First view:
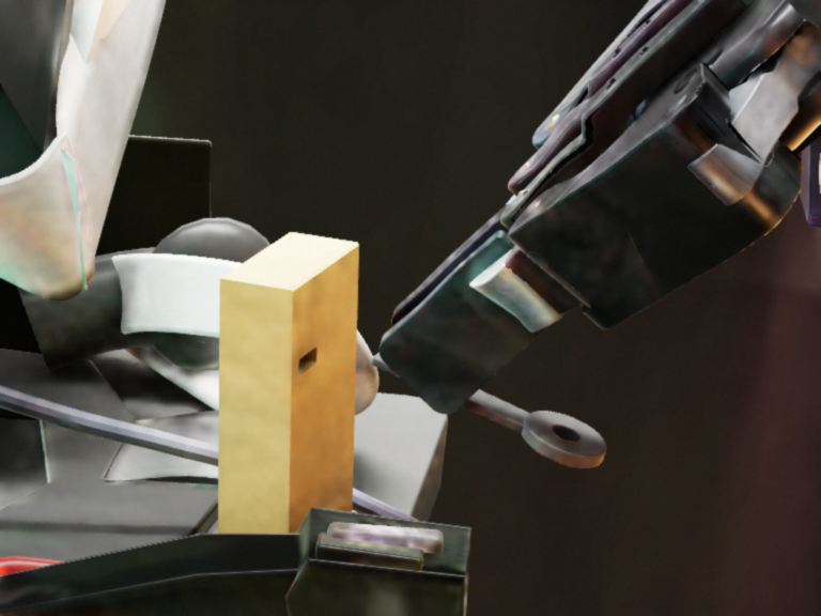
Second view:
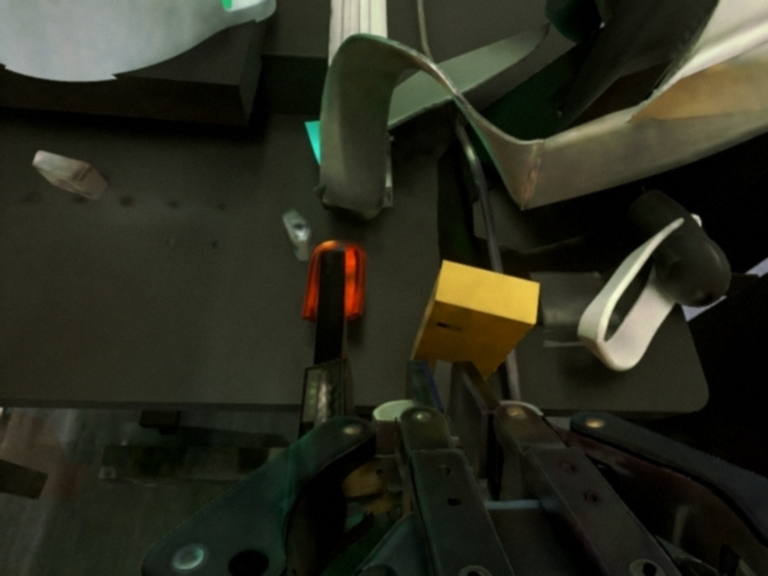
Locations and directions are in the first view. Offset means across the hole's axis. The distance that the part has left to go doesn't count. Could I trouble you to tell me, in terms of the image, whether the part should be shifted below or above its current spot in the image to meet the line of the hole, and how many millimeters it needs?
Below, 3.9 mm

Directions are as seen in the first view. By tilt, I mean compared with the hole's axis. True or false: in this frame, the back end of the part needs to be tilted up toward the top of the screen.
True

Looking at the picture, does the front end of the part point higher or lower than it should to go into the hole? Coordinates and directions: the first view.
higher

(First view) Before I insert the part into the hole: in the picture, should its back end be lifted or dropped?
Lifted

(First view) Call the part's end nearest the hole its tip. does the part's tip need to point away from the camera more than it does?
yes

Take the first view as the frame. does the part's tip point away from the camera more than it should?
no
